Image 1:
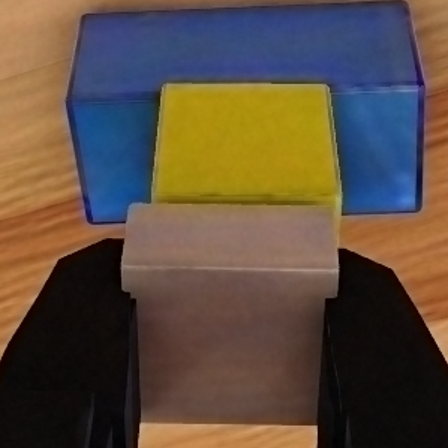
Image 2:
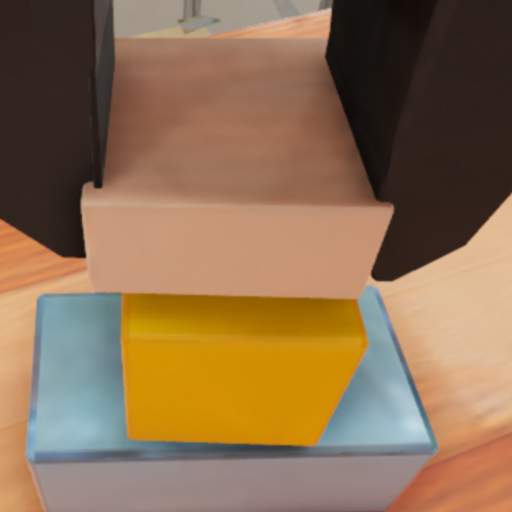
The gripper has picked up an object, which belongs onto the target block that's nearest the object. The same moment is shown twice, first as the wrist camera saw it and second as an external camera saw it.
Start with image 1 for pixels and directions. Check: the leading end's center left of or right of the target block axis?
left

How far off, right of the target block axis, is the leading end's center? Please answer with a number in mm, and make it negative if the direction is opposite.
-2.4

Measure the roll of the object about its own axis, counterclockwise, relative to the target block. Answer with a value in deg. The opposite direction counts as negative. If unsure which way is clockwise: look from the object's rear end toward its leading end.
-1

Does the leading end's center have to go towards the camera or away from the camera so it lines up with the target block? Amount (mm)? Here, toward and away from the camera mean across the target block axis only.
2.2 mm away

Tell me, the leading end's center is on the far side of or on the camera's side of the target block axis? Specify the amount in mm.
2.2 mm to the camera's side

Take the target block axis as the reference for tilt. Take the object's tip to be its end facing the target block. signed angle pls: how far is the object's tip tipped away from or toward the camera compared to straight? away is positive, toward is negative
+2°

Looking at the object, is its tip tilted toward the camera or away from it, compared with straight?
away

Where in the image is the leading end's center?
(230, 282)

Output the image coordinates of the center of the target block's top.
(246, 269)

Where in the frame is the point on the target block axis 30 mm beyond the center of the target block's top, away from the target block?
(246, 421)

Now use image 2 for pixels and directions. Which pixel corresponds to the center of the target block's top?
(232, 237)

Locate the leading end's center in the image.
(215, 198)

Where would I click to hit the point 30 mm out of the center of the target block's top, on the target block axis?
(261, 44)

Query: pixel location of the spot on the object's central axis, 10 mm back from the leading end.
(221, 138)

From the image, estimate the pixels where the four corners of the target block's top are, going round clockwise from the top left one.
(126, 156), (321, 157), (374, 346), (118, 339)

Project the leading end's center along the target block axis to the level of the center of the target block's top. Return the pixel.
(212, 223)

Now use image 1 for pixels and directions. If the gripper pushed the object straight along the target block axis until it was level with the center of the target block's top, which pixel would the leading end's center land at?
(230, 259)

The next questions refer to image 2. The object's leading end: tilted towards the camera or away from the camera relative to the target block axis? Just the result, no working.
towards

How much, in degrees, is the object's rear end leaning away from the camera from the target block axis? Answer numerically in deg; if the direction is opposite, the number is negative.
2
